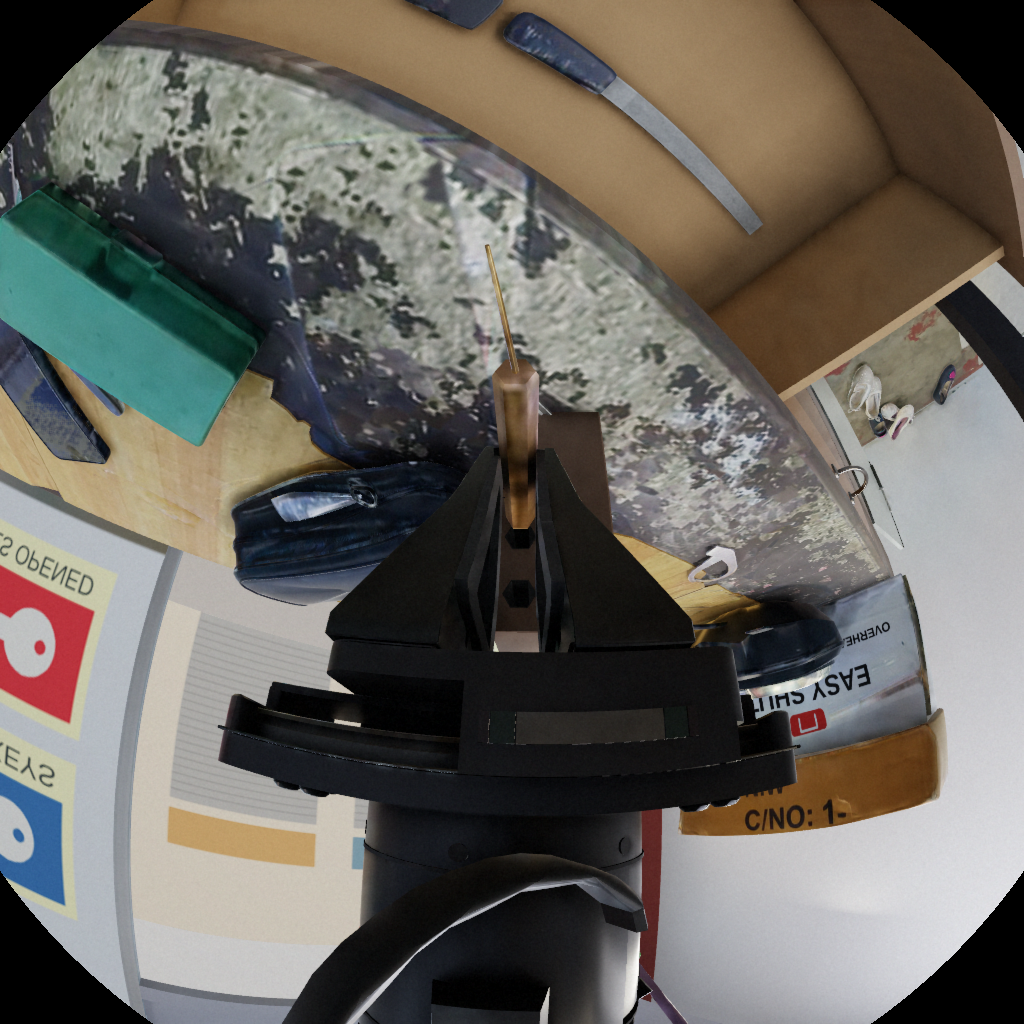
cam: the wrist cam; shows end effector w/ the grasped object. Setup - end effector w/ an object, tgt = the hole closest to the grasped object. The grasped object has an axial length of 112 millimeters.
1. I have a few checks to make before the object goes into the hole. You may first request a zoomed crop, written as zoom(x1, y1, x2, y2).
zoom(450, 430, 590, 570)
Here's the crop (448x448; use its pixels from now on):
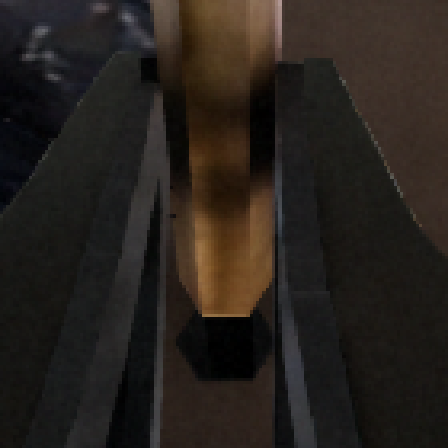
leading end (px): (225, 284)
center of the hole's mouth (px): (226, 341)
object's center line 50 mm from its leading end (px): (213, 37)
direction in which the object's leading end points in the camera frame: [0.04, 0.45, 0.89]
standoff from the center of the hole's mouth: 0.010 m
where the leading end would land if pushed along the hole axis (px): (229, 324)
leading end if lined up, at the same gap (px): (223, 301)
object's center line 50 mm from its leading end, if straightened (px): (203, 3)
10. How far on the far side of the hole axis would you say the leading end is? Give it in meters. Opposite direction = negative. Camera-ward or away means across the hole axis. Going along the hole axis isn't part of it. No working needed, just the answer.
0.002
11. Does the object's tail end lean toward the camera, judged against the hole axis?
yes
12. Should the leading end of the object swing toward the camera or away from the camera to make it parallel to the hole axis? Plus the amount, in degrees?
toward, 4.6°
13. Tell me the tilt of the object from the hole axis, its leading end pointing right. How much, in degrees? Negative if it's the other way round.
-0.8
